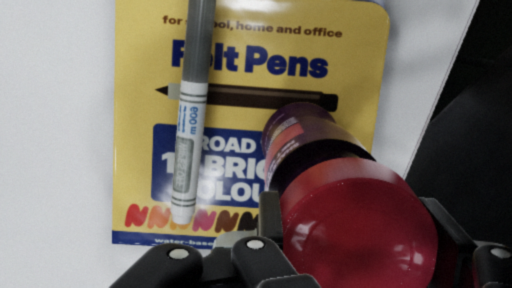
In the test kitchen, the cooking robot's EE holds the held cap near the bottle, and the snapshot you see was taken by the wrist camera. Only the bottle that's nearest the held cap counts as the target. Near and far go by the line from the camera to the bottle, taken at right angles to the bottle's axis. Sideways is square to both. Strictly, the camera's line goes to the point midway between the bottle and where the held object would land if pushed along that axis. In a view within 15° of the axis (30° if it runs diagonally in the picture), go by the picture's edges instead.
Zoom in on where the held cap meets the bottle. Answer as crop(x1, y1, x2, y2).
crop(180, 8, 460, 288)
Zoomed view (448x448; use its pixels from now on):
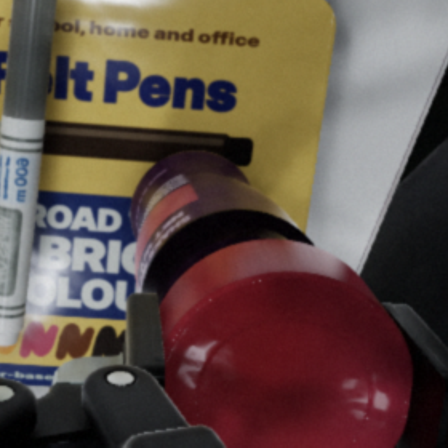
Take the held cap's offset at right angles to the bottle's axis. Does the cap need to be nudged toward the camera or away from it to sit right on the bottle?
Away from it
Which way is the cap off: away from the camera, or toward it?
toward
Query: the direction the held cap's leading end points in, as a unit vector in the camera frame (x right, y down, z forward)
[0.03, -0.27, 0.96]
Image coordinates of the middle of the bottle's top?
(244, 318)
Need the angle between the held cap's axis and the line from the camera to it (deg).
27
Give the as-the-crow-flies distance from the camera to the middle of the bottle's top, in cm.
19.0 cm
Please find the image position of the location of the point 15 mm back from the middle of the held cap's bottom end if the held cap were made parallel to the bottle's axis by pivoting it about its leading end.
(282, 382)
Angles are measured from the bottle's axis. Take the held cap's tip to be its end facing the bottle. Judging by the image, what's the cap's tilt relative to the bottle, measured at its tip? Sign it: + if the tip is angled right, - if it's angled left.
3°
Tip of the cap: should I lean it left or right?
Left.
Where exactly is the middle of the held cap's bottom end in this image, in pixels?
(266, 349)
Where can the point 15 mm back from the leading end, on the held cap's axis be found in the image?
(278, 383)
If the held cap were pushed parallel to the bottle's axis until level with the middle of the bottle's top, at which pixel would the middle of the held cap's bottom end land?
(244, 306)
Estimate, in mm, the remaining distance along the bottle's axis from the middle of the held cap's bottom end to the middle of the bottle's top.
25.1 mm
